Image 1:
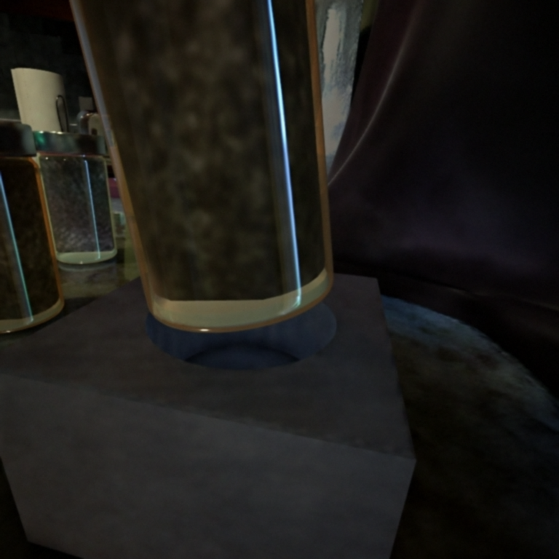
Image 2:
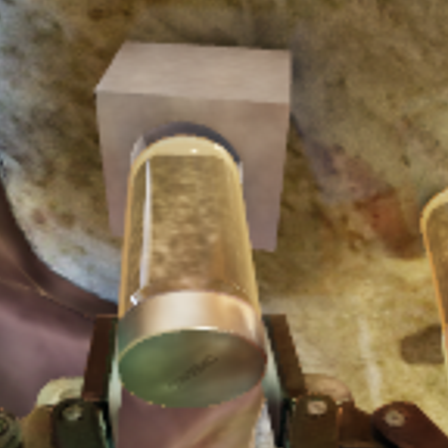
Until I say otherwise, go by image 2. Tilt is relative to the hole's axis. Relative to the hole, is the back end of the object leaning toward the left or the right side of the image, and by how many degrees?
Toward the right side, 10 degrees
